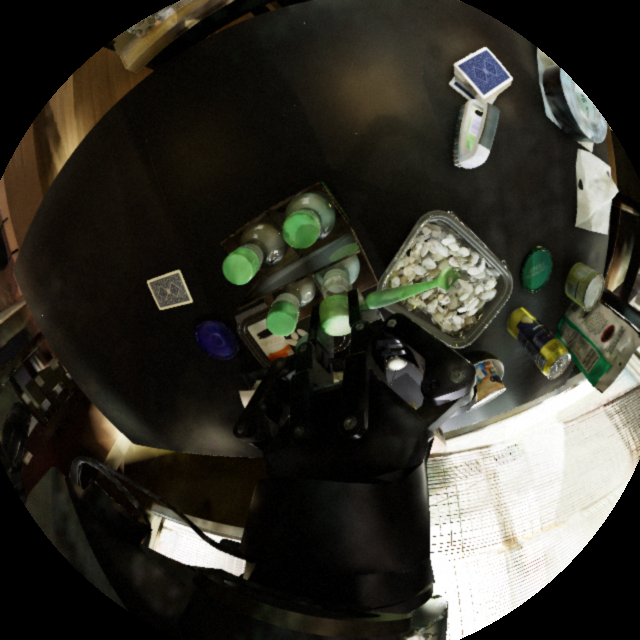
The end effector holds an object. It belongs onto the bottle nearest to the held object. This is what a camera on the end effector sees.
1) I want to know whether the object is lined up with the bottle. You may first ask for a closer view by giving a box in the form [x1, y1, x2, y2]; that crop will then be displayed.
[280, 250, 380, 350]
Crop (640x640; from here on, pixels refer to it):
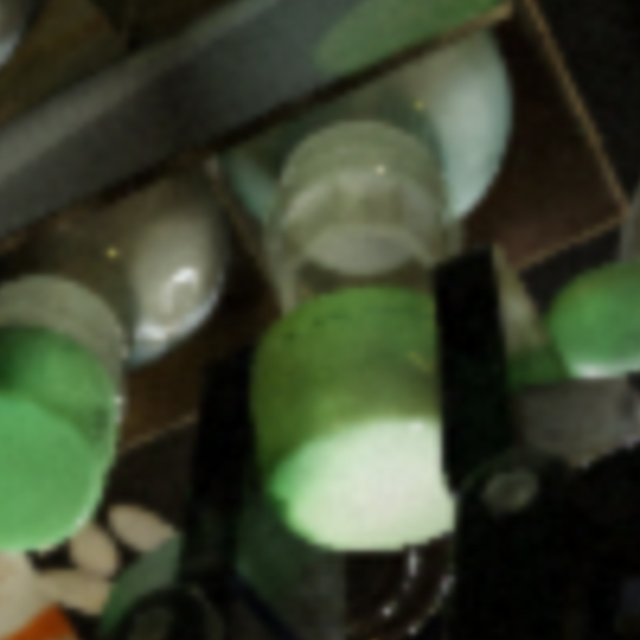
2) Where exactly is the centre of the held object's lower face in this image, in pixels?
(363, 360)
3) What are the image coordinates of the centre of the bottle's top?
(364, 299)
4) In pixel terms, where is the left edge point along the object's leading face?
(252, 372)
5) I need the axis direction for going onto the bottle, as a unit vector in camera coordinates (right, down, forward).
[0.05, -0.52, 0.85]
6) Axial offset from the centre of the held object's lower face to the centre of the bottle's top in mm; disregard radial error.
10.4 mm
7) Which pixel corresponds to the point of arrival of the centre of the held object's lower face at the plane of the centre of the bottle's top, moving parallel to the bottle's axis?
(362, 319)
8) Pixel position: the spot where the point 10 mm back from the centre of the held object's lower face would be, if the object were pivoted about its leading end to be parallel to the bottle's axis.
(364, 405)
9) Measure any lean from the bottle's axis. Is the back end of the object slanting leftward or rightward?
It slants rightward.
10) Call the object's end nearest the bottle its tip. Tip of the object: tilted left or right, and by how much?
Left by 5.6°
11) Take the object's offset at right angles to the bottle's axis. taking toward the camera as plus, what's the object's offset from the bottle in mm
-2.5 mm
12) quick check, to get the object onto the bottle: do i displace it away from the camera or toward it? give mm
toward the camera, 2.5 mm
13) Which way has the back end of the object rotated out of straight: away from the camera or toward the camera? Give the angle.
Away from the camera, 21.8°
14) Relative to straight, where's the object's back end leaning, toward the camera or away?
It's leaning away from the camera.
